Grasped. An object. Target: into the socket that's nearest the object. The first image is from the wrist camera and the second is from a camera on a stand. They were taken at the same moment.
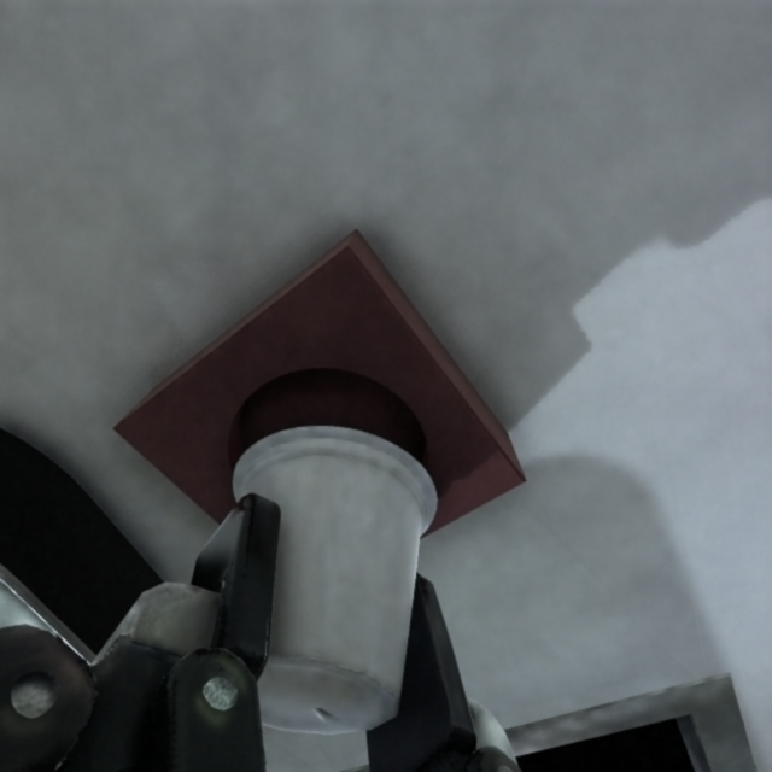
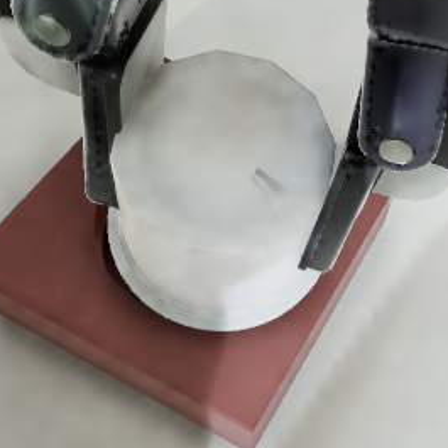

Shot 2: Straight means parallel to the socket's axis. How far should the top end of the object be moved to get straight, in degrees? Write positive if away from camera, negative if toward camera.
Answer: +14°
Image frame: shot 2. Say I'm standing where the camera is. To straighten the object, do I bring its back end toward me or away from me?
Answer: Away
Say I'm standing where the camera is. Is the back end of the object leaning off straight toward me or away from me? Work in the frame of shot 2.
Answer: Toward
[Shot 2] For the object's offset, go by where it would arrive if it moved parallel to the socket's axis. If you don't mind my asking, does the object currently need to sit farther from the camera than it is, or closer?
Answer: farther
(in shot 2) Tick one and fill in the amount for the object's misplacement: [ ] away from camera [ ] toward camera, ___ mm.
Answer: Toward camera, 5.3 mm
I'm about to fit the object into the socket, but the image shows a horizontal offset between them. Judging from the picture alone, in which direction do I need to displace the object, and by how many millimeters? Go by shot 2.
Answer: Left, 4.1 mm.
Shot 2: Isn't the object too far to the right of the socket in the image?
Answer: Yes
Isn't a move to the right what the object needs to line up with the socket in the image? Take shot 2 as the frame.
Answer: No
